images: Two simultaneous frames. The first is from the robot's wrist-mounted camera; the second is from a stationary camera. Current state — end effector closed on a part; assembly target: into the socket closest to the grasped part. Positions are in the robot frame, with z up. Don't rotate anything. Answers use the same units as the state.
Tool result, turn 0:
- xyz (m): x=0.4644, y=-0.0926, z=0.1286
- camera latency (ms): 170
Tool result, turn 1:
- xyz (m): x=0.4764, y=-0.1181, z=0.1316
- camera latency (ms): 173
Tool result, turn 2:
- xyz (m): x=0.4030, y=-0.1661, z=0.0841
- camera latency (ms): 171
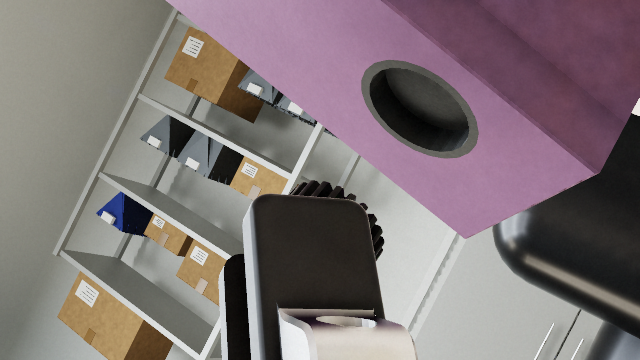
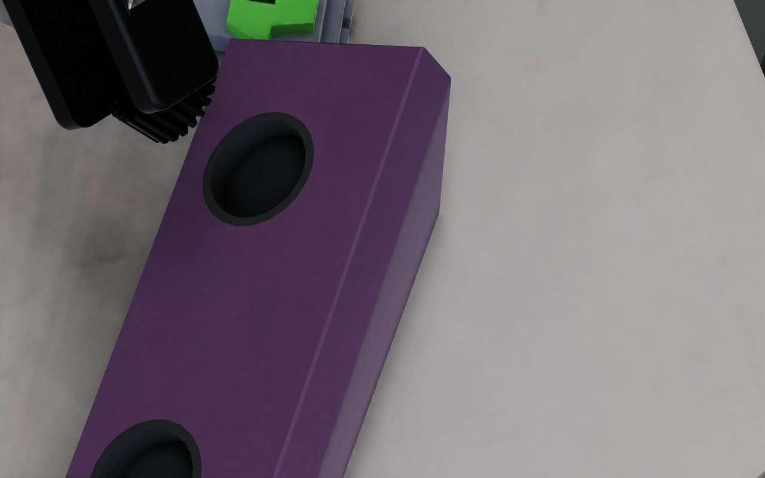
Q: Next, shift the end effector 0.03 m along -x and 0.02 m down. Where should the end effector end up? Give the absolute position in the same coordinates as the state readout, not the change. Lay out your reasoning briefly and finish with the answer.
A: Now at x=0.4030, y=-0.1661, z=0.0841
Move by x=-0.0300, y=0.0000, z=-0.0200
x: 0.4030 - 0.0300 = 0.3730
y: -0.1661 + 0.0000 = -0.1661
z: 0.0841 - 0.0200 = 0.0641
Final answer: x=0.3730, y=-0.1661, z=0.0641
